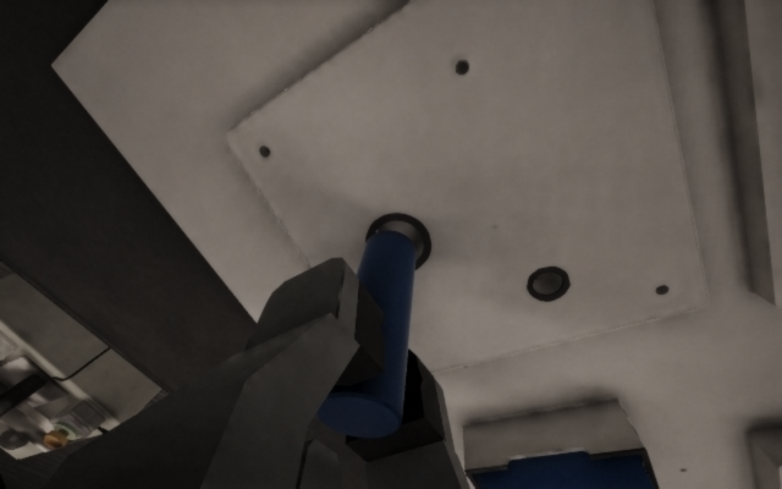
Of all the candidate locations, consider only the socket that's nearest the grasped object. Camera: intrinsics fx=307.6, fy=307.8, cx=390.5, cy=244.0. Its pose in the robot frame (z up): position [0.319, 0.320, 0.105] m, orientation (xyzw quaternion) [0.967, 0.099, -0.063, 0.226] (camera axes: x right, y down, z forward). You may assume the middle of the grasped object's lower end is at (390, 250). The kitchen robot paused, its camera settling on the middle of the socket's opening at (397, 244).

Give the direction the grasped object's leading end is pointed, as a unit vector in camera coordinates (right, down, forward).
[0.12, -0.58, 0.81]
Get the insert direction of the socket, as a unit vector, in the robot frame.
[0.00, 0.00, -1.00]
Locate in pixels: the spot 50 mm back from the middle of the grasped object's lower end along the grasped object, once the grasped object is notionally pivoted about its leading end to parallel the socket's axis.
(340, 383)
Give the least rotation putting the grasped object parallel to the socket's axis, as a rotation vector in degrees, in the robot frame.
[-10, -4, 0]
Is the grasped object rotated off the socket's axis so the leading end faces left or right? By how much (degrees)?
Left, 5.6 deg
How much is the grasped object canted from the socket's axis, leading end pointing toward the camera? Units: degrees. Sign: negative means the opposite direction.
8.9
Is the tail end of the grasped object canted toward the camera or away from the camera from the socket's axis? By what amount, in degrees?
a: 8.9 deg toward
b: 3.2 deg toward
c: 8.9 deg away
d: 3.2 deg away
c
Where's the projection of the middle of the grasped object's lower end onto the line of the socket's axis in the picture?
(395, 252)
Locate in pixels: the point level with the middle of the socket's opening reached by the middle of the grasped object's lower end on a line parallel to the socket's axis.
(393, 243)
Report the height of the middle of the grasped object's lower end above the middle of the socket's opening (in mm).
5 mm
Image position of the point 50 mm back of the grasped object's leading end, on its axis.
(357, 416)
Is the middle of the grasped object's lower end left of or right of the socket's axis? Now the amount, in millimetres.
Left, 1 mm
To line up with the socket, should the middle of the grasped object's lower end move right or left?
Right
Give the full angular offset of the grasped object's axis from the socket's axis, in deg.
10.5 deg
